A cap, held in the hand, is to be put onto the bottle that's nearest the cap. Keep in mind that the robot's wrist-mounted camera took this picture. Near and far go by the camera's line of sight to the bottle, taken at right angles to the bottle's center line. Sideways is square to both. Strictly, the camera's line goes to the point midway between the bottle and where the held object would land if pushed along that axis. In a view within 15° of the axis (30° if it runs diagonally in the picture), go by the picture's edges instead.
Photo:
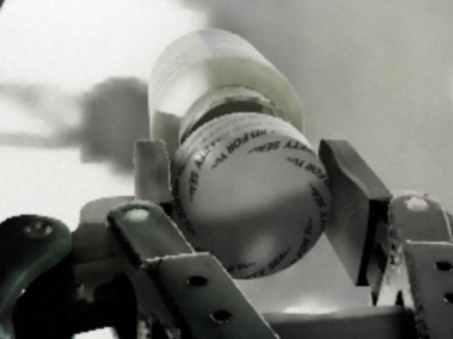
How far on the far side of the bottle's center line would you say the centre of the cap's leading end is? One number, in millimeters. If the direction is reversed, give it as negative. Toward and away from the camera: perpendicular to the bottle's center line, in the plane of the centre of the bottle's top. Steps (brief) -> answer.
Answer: Leading end at (240, 179), bottle at (239, 155)
Gap along the axis ≈ 6.6 mm
Pushed straight on, it lands at (236, 171)
Its miss has a component of 13.2 px away from the camera
Scale that way ≈ 3.49 px/mm
Offset = 13.2 / 3.49 = 3.8 mm
Final answer: 3.8
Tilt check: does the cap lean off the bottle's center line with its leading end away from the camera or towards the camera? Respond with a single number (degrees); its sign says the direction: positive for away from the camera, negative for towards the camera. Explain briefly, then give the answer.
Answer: Leading end at (240, 179)
10 mm back along its center line: (247, 196)
If it were straight, that would be at (246, 193)
The difference has a component of 2.7 px away from the camera
At about 3.71 px/mm, that's 2.7 / 3.71 = 0.7 mm
Its tail end leans asin(0.7 / 10) = 4° that way, so its leading end points towards the camera
Final answer: -4
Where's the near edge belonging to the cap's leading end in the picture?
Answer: (213, 118)
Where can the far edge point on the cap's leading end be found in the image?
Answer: (264, 235)
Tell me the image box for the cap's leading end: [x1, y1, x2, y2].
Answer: [169, 112, 309, 242]
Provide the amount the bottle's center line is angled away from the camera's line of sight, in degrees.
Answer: 20
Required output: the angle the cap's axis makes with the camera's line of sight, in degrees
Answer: 26
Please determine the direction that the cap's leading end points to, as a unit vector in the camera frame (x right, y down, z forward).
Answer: [-0.02, -0.29, 0.96]
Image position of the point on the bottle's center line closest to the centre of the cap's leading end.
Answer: (243, 163)
